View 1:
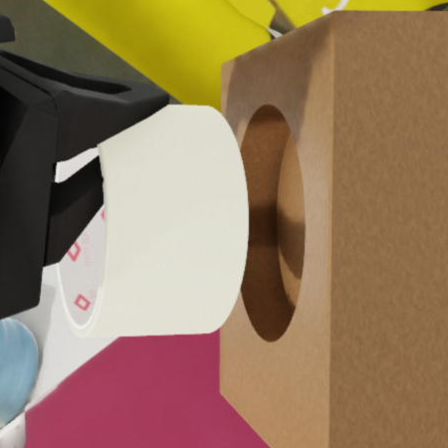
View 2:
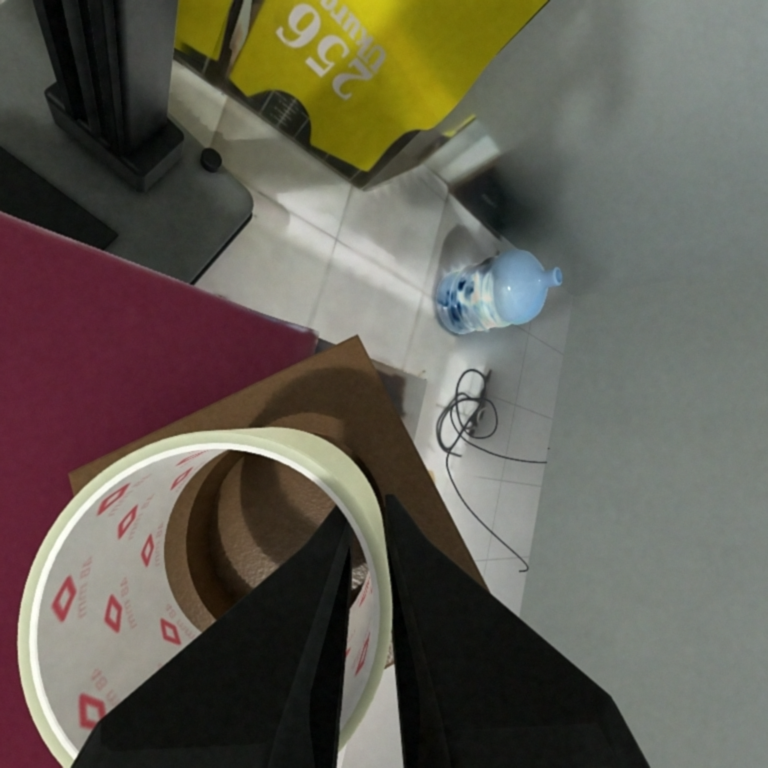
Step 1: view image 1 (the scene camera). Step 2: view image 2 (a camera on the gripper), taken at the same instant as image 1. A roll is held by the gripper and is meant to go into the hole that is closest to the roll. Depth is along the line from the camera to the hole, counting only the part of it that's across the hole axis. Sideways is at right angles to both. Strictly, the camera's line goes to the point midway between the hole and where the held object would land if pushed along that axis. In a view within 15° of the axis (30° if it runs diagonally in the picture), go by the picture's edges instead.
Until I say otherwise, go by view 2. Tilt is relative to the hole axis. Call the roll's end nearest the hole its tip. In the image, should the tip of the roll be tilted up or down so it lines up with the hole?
down
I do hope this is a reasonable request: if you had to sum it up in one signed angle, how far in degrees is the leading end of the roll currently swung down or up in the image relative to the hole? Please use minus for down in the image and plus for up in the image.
+9°
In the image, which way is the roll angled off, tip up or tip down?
Tip up
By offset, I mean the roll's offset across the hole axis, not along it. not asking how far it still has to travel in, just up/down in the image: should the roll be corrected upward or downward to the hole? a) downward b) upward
b
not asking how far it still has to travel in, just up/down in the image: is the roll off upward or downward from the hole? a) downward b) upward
a
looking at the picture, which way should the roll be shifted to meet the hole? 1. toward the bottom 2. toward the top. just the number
2
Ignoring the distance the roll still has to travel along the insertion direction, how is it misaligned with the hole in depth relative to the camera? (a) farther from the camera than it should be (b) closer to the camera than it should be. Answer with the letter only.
b
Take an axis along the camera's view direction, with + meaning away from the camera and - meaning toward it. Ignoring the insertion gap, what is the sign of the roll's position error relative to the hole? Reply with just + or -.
-
